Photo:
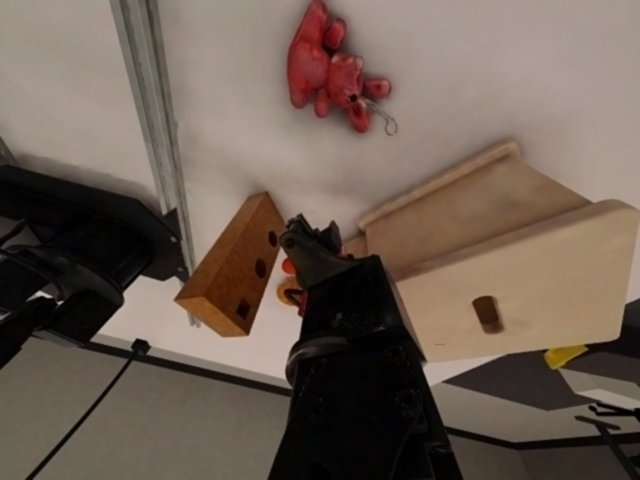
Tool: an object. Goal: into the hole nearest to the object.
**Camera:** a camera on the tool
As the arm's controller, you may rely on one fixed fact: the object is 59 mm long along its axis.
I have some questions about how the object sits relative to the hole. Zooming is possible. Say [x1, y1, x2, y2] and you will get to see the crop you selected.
[210, 220, 310, 320]
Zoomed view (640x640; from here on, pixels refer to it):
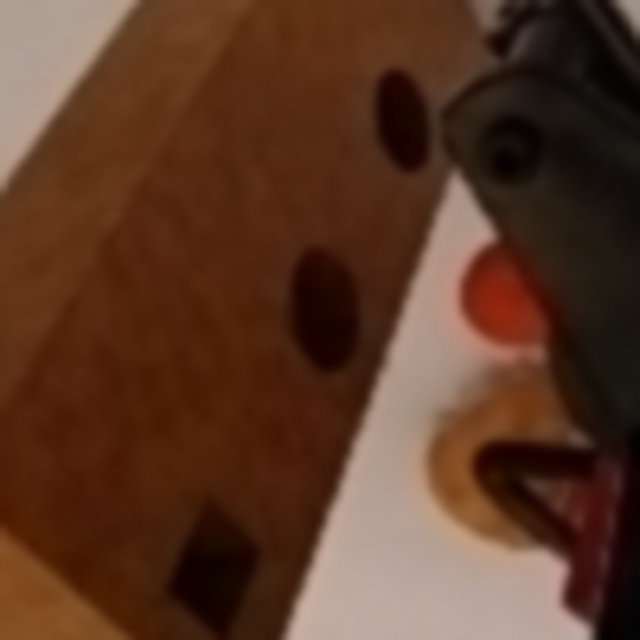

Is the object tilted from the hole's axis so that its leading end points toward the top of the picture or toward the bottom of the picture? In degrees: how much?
Down, 9°

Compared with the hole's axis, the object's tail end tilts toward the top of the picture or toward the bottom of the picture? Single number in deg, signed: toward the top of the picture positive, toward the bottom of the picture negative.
9
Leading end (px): (466, 309)
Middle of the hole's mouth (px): (325, 308)
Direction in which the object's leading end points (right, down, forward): [-0.91, 0.33, 0.27]
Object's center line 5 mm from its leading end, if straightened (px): (497, 305)
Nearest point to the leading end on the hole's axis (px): (470, 285)
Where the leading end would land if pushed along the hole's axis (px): (319, 332)
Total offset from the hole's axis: 4.1 mm
